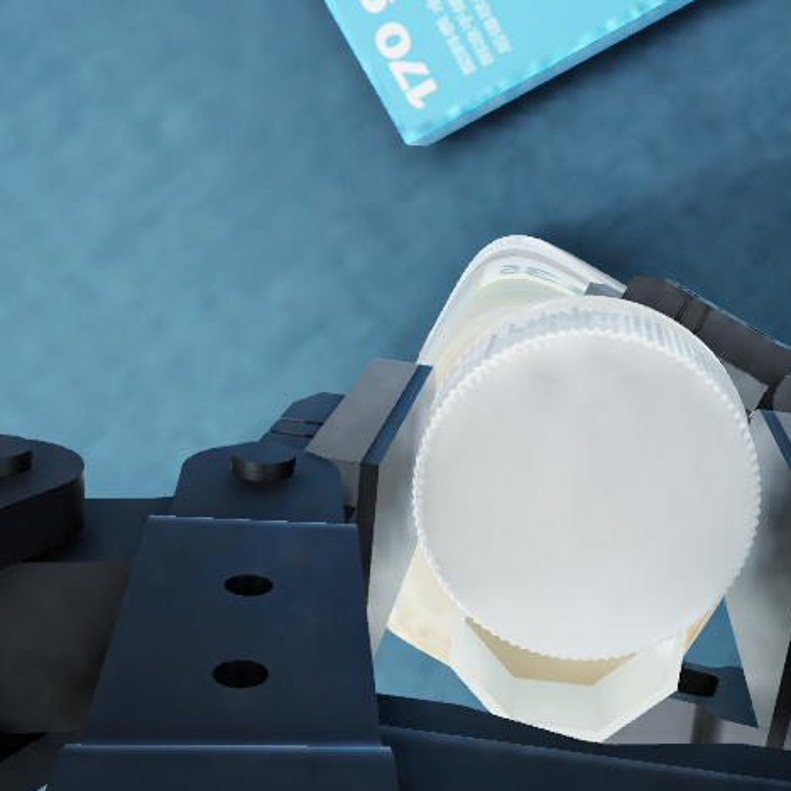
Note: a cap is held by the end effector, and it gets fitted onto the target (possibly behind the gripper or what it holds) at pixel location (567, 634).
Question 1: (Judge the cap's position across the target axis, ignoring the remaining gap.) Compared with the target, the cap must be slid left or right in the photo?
Left

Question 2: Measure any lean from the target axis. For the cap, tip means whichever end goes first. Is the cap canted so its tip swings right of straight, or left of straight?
Right

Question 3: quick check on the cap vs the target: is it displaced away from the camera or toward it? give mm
toward the camera, 23.8 mm

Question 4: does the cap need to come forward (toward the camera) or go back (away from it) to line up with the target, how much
back, 23.8 mm

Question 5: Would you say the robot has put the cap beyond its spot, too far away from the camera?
No
